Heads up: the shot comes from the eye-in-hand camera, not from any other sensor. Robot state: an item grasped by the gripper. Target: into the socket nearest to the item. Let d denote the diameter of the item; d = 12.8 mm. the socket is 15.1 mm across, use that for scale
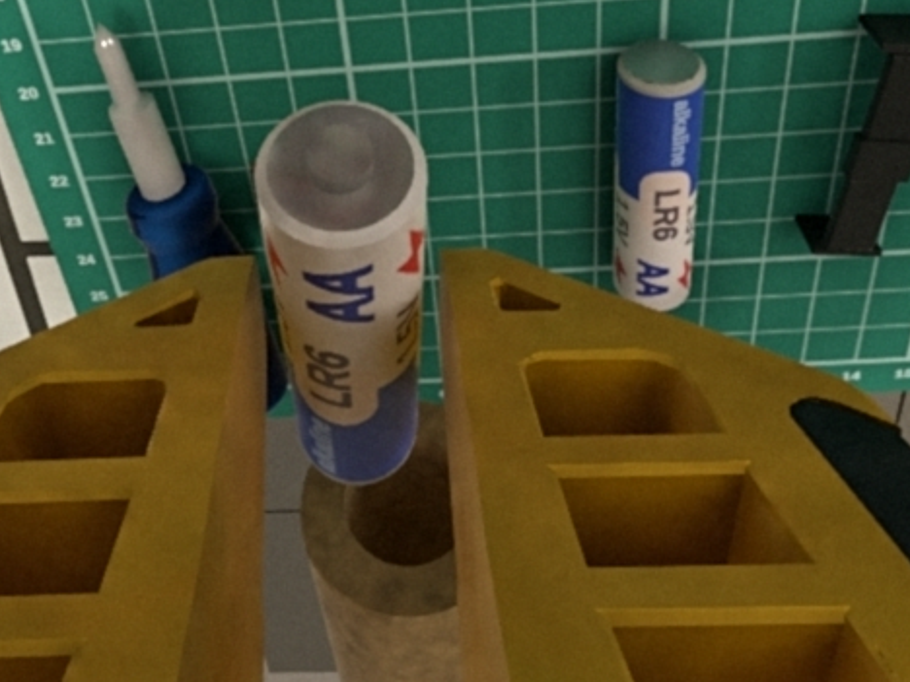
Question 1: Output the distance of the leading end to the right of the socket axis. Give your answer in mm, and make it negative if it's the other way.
-4.1

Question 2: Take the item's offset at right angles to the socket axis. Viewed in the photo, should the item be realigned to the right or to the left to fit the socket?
Right

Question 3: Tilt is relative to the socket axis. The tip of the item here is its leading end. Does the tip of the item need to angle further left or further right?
Further right

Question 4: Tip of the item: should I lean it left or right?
Right.

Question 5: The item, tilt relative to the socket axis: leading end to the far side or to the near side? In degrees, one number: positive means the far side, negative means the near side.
14

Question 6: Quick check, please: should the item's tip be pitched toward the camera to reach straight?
Yes

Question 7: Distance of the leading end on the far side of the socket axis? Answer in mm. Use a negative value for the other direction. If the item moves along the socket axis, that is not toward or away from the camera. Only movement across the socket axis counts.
-0.5

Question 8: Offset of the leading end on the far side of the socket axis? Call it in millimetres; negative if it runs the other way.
-0.5
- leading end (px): x=357, y=423
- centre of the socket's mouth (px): x=408, y=498
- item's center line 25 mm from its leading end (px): x=350, y=316
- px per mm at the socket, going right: 8.6
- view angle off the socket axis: 31 degrees
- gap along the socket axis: 16.2 mm
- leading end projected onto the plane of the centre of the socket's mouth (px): x=374, y=509
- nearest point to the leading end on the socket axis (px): x=394, y=411
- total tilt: 14 degrees
